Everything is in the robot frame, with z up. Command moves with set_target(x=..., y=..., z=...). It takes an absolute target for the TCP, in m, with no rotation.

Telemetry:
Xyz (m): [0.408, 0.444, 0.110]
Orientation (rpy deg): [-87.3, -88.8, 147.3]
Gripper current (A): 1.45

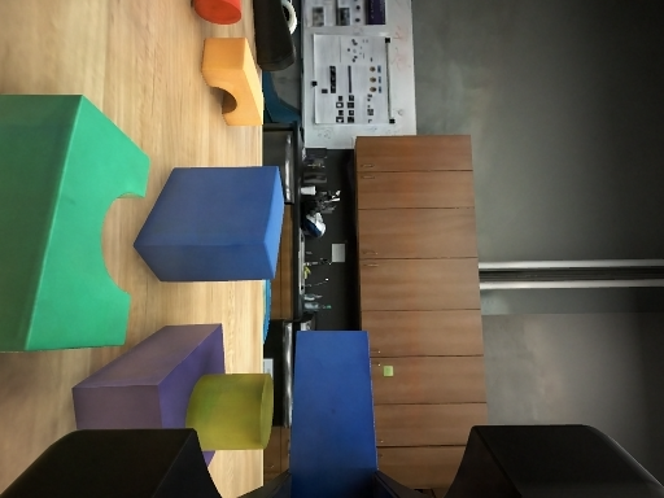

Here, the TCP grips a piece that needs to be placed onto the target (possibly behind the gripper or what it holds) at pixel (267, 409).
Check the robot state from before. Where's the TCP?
[0.408, 0.444, 0.110]
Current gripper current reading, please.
1.45 A
